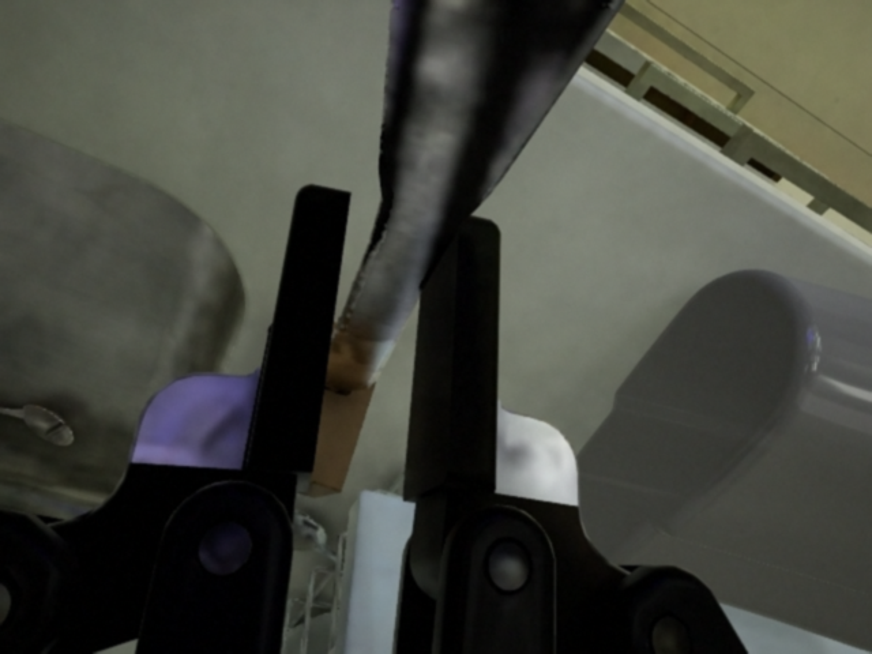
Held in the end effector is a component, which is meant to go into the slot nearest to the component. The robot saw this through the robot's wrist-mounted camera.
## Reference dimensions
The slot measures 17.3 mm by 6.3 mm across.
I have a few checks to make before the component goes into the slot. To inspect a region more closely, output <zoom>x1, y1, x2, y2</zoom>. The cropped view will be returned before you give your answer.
<zoom>260, 270, 490, 500</zoom>
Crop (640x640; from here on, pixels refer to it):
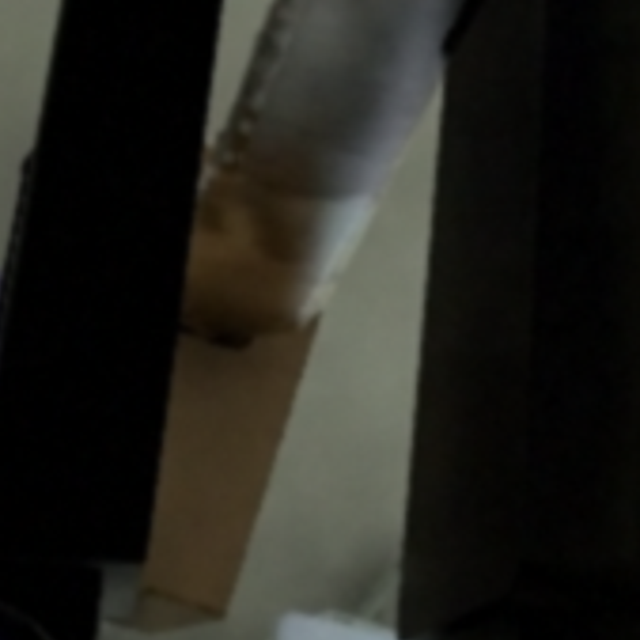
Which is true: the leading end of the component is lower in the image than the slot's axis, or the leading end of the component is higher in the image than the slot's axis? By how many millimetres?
1.7 mm lower
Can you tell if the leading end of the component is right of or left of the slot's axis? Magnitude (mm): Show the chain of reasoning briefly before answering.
Leading end at (231, 321), slot at (184, 304)
Gap along the axis ≈ 1.1 mm
Pushed straight in, it lands at (228, 323)
Its miss has a component of 44.6 px right
Scale that way ≈ 8.77 px/mm
Offset = 44.6 / 8.77 = 5.1 mm
So: 5.1 mm right
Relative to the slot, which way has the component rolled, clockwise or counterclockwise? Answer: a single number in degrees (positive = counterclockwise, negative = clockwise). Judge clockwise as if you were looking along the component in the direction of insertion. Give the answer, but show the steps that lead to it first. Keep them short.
Across its leading end, its midline runs from (195, 314) to (265, 328)
Matched to the slot, that would run from (197, 310) to (264, 332)
So it's rolled about 8° counterclockwise
So: 8
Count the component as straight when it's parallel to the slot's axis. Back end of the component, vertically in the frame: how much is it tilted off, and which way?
2°, down
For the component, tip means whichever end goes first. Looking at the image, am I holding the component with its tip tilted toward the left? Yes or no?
No
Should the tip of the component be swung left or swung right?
It should be swung left.
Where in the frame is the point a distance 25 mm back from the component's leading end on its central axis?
(254, 267)
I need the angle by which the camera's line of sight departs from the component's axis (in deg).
13
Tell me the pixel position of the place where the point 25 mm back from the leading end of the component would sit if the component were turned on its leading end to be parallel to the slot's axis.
(302, 264)
